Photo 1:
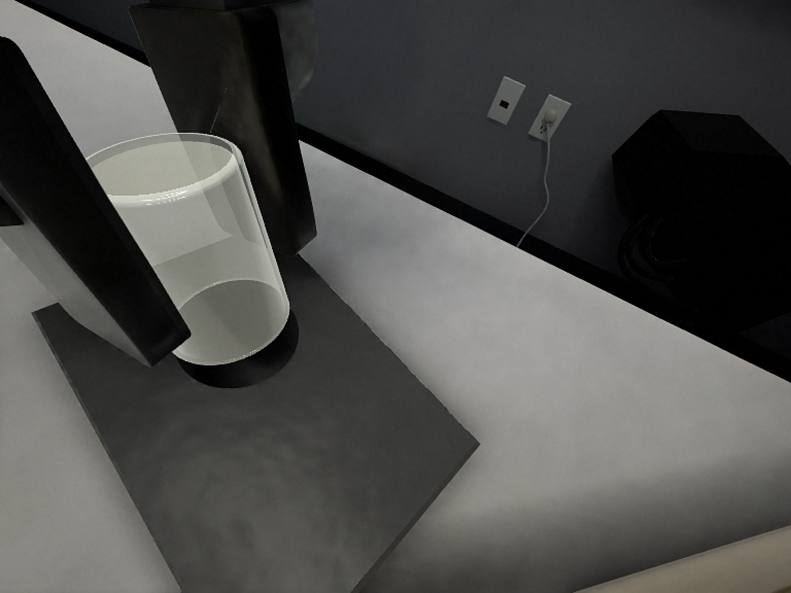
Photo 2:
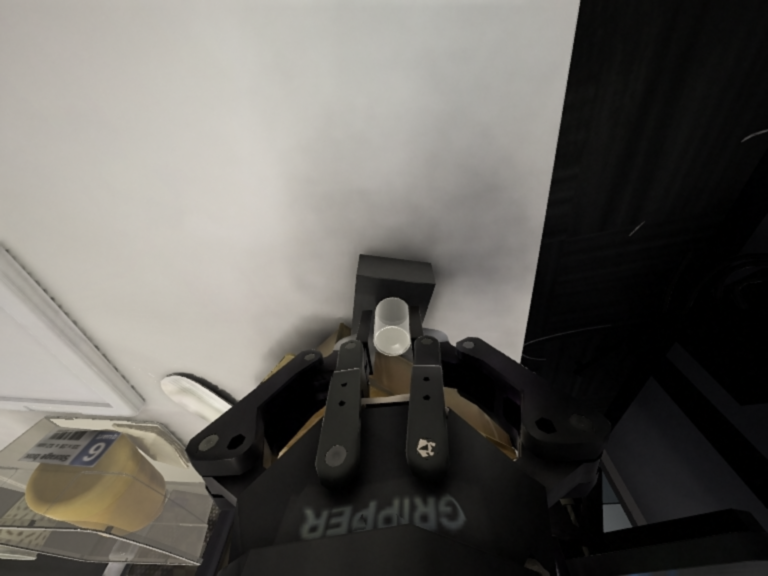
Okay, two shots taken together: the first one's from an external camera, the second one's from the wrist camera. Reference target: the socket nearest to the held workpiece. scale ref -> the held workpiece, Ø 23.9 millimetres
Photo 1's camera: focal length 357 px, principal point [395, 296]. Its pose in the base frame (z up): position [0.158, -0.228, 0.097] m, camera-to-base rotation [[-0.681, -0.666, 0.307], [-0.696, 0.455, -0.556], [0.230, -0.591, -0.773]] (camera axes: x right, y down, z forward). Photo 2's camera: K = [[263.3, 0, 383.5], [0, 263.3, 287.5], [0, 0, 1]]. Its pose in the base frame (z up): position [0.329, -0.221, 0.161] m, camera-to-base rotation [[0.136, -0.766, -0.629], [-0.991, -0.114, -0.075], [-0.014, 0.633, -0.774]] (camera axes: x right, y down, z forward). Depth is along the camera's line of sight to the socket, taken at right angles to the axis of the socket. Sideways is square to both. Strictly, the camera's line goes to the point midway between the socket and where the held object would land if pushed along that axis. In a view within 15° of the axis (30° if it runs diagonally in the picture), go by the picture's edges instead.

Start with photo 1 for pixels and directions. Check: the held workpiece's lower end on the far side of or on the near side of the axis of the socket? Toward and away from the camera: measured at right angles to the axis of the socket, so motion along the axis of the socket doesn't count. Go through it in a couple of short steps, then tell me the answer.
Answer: Photo 1: leading end at [230, 316], socket at [239, 333]
Photo 2: leading end at [392, 312], socket at [392, 309]
Let g be the gap along the axis, d the offset away from photo 1's camera, and s the offset to the right in photo 1
s ≈ -1.1 mm
In photo 1 it looks 3.8 mm out along the axis: 0.52 g + 0.85 d + 0.01 s = 3.8
In photo 2 it looks 1.9 mm out along the axis: 0.69 g - 0.62 d + 0.36 s = 1.9
Solving: g = 4.7 mm, d = 1.6 mm
Answer: Far side

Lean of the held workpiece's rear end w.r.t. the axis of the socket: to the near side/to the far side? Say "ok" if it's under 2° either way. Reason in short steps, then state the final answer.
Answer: If it were straight, the held workpiece would be seen about 34° from end-on
It's seen about 46° from end-on
Its rear end leans 46 - 34 = 12° to the far side, so its leading end points to the near side
Answer: Far side

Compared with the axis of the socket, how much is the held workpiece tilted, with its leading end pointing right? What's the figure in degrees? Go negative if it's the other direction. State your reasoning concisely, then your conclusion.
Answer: Leading end at [230, 316]
30 mm back along its center line: [168, 181]
If it were straight, that would be at [203, 200]
The difference has a component of 31.6 px left
At about 7.9 px/mm, that's 31.6 / 7.9 = 4.0 mm
Its rear end leans asin(4.0 / 30) = 8° that way, so its leading end points right
Answer: +8
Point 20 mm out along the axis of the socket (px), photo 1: [227, 274]
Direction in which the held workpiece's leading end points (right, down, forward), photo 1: [-0.03, 0.70, 0.71]
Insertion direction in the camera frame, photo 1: [-0.23, 0.59, 0.77]
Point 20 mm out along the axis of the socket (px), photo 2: [393, 331]
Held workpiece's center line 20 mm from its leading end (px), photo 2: [392, 328]
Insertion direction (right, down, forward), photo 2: [0.01, -0.63, 0.77]
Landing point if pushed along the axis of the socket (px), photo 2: [392, 307]
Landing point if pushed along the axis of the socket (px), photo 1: [232, 328]

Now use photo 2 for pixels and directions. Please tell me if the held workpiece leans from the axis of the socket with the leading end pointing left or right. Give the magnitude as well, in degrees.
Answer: 1° right
